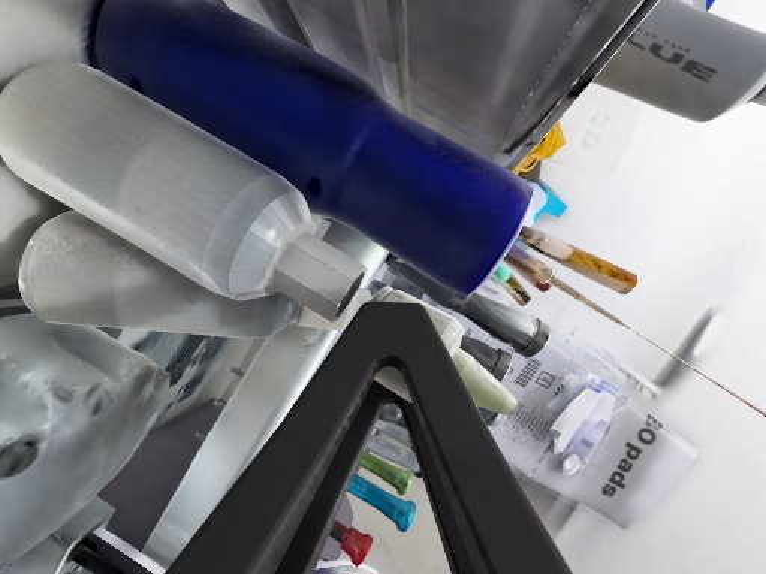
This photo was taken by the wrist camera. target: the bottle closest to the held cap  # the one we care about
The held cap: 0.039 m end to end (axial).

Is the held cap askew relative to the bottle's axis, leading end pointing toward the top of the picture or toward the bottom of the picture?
Down

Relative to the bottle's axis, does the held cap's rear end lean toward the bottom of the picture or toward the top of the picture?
Up

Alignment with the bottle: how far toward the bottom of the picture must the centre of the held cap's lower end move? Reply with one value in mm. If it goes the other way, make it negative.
-4.0

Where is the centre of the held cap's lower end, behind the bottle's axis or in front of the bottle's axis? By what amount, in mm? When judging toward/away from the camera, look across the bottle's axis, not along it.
Can't tell exactly from this view: somewhere between 4.0 mm in front and 8.0 mm behind. I'd look again from closer, or from another side.

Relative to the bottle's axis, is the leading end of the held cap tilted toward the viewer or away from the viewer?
Away

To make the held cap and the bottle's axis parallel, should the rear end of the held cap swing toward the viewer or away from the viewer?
Away
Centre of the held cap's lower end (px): [370, 324]
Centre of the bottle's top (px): [350, 294]
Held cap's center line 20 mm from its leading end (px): [439, 362]
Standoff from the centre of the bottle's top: 8.9 mm
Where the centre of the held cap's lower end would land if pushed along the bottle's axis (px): [342, 307]
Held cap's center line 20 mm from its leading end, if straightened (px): [437, 364]
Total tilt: 15°
